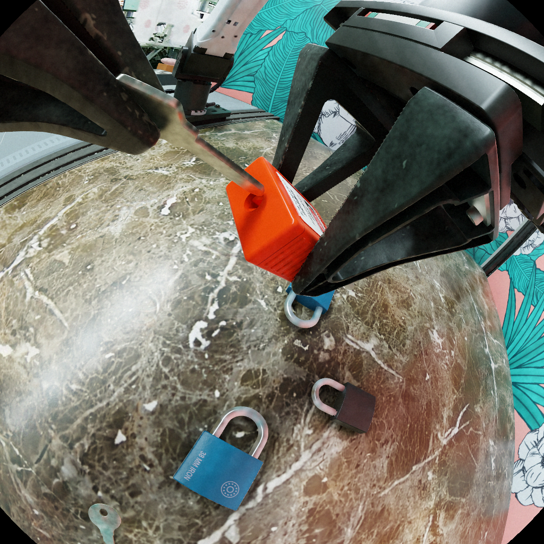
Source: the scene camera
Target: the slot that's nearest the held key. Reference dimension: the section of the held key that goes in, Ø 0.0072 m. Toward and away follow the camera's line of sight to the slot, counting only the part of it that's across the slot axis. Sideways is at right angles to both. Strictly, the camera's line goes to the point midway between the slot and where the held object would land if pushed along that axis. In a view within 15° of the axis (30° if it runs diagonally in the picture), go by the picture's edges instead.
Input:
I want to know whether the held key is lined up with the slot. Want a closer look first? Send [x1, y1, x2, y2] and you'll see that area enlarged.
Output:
[180, 120, 310, 250]
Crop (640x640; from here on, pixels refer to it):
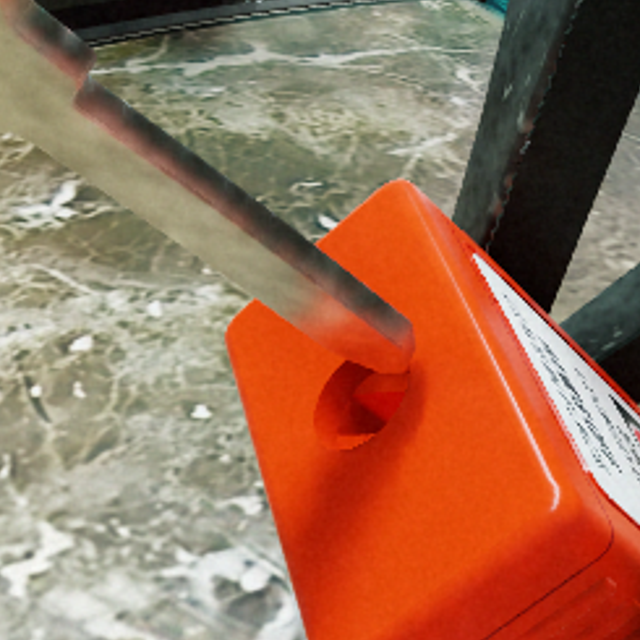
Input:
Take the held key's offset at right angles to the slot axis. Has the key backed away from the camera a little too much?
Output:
No
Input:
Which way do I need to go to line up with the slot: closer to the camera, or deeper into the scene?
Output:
Deeper into the scene.
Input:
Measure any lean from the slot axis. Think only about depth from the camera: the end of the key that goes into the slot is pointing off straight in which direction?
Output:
Toward the camera
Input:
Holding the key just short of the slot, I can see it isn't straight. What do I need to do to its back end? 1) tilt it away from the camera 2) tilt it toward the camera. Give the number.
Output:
2
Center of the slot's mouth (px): [360, 396]
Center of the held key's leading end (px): [399, 360]
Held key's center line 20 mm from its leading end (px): [170, 188]
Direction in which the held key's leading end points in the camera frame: [0.63, 0.32, 0.71]
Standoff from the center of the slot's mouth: 1.0 mm
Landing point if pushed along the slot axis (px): [408, 367]
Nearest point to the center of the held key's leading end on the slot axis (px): [351, 389]
